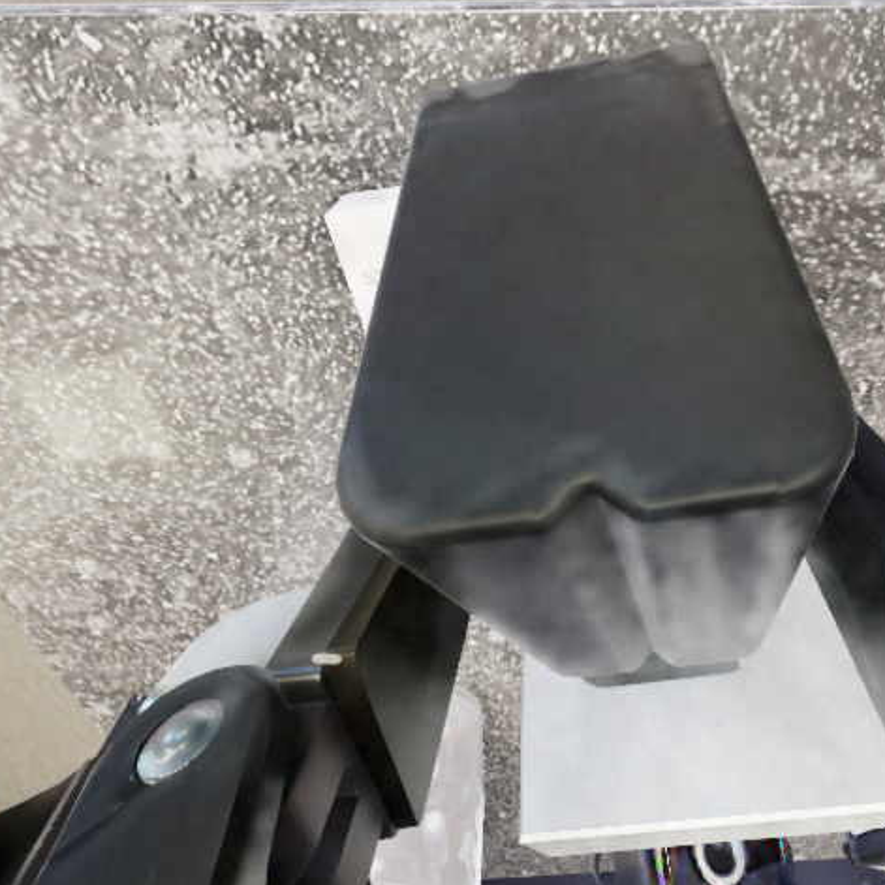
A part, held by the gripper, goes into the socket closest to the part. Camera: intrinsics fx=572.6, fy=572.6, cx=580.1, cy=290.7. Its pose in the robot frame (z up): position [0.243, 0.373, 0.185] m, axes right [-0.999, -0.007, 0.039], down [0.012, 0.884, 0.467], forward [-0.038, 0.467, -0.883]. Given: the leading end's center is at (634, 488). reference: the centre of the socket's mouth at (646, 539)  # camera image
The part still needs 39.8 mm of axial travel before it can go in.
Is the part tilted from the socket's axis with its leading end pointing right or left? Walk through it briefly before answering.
Leading end at (634, 488)
50 mm back along its center line: (600, 339)
If it were straight, that would be at (613, 300)
The difference has a component of 15.7 px left
At about 7.75 px/mm, that's 15.7 / 7.75 = 2.0 mm
Its back end leans asin(2.0 / 50) = 2° that way, so its leading end points right
Final answer: right
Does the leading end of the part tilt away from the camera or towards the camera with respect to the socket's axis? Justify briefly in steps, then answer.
Leading end at (634, 488)
50 mm back along its center line: (600, 339)
If it were straight, that would be at (613, 300)
The difference has a component of 35.0 px towards the camera
At about 5.53 px/mm, that's 35.0 / 5.53 = 6.3 mm
Its back end leans asin(6.3 / 50) = 7° that way, so its leading end points away from the camera
Final answer: away
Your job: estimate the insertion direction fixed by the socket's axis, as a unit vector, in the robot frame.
[-0.13, 0.96, -0.25]
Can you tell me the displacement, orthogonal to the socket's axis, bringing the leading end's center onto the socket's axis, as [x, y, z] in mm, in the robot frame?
[-1.6, -2.1, -7.3]
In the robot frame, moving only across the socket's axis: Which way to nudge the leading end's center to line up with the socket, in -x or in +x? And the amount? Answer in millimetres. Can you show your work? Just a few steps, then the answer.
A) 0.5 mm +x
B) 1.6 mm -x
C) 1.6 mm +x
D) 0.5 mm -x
Move right ≈ 1.5 mm, along [-0.99, -0.13, 0.05]
Move away from the camera ≈ 7.6 mm, along [-0.02, -0.25, -0.97]
x: 1.5 × -0.99 + 7.6 × -0.02 = -1.6 mm
Final answer: B
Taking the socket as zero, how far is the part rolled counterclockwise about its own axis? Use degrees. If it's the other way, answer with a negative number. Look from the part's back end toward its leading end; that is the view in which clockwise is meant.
-1
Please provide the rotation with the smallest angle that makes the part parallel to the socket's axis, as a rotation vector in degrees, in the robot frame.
[7, 0, -3]
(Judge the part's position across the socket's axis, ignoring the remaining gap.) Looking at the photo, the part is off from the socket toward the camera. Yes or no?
Yes
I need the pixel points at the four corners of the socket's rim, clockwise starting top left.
(562, 443), (700, 427), (761, 672), (572, 690)
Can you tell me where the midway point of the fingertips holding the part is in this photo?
(619, 447)
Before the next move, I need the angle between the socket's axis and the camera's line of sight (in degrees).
24 degrees
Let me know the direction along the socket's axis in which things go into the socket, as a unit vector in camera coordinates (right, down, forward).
[0.12, 0.73, 0.67]
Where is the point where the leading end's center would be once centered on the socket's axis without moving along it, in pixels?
(638, 452)
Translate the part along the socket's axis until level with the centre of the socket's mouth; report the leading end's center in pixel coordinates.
(643, 571)
